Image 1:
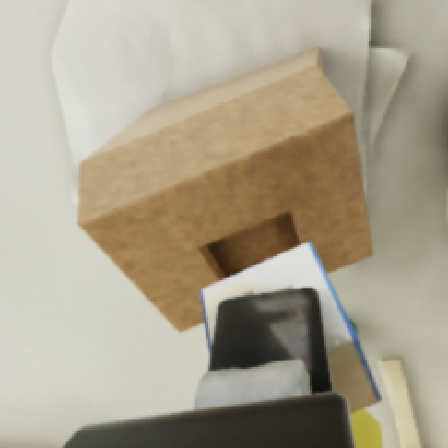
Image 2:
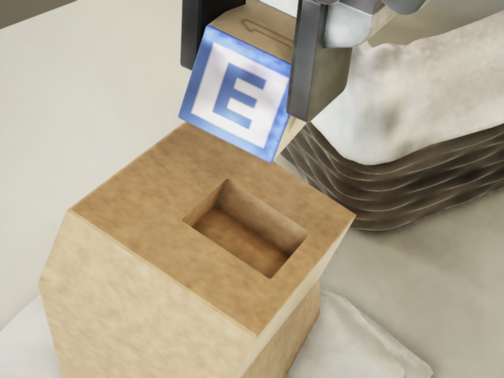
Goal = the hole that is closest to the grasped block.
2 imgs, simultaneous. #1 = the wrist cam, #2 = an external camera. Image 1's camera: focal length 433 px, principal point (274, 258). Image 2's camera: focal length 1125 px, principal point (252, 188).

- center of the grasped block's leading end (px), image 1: (274, 300)
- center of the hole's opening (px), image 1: (258, 258)
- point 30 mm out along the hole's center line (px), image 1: (283, 332)
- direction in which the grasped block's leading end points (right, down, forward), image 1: [-0.24, -0.65, 0.72]
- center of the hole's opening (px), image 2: (247, 226)
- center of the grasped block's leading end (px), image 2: (243, 121)
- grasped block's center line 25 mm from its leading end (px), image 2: (269, 46)
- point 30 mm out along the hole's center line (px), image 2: (287, 150)
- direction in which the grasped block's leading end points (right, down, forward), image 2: [-0.29, 0.79, 0.53]
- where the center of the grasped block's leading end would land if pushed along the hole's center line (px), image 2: (207, 195)
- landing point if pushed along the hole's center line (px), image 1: (249, 226)

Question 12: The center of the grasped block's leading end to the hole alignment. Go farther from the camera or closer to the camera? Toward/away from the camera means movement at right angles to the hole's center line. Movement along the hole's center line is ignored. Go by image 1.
farther

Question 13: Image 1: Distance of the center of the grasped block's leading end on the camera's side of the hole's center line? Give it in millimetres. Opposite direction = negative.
15.9

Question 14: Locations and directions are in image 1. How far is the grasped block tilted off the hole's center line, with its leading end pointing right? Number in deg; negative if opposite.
0

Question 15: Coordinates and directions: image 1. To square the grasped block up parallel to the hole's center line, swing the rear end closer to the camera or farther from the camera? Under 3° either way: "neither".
farther

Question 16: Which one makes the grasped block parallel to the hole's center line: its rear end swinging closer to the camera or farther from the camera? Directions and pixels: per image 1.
farther

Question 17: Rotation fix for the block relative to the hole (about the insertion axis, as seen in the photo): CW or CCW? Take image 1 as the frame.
CW

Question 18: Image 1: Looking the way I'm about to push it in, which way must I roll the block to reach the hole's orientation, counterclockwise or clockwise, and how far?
Clockwise, 3°.

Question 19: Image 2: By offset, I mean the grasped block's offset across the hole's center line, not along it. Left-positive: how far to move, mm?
-15.1 mm

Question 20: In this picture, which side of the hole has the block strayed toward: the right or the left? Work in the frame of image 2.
It has strayed toward the left.
